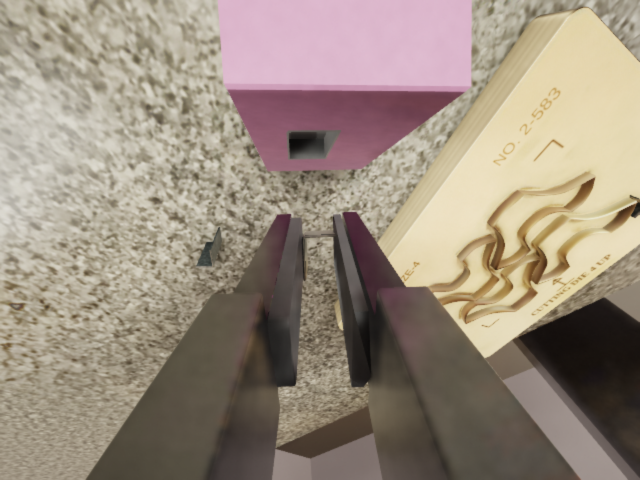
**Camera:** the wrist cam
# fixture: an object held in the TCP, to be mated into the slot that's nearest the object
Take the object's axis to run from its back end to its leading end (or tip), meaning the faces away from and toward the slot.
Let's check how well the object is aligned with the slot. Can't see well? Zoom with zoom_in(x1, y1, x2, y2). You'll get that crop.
zoom_in(160, 80, 440, 360)
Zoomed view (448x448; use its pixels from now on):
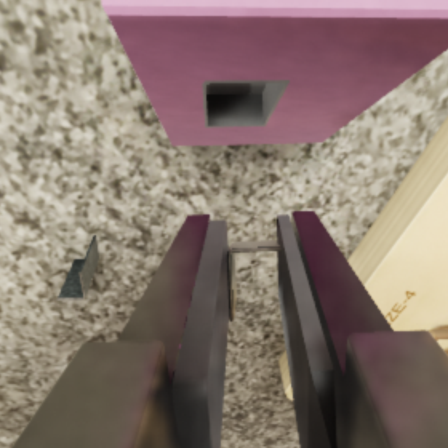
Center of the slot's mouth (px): [240, 108]
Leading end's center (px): [253, 243]
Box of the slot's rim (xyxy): [205, 82, 285, 126]
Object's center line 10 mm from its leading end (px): [255, 295]
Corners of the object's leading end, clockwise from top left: [230, 241], [273, 240], [284, 246], [226, 248]
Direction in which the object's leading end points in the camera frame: [-0.04, -1.00, -0.08]
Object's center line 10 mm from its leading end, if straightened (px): [255, 295]
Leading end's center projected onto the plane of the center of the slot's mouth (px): [247, 99]
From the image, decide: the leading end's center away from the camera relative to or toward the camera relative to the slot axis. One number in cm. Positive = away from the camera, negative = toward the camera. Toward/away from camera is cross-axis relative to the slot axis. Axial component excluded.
-0.6
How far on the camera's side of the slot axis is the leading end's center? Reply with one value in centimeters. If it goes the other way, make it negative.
0.6
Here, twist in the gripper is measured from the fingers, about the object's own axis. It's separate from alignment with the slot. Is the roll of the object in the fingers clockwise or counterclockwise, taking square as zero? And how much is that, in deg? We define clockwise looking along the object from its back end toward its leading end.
Clockwise, 1 degree
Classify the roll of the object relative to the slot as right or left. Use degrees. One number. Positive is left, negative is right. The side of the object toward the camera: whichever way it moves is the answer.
4
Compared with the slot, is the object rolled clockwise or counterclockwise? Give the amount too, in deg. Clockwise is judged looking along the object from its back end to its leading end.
Counterclockwise, 4 degrees
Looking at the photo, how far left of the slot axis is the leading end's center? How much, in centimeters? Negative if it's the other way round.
-0.1
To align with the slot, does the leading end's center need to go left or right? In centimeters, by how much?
Left, 0.1 cm
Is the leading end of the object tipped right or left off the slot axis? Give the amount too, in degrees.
0 degrees
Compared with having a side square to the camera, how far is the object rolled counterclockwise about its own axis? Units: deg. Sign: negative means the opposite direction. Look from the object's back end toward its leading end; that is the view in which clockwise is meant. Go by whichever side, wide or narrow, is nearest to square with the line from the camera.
-1
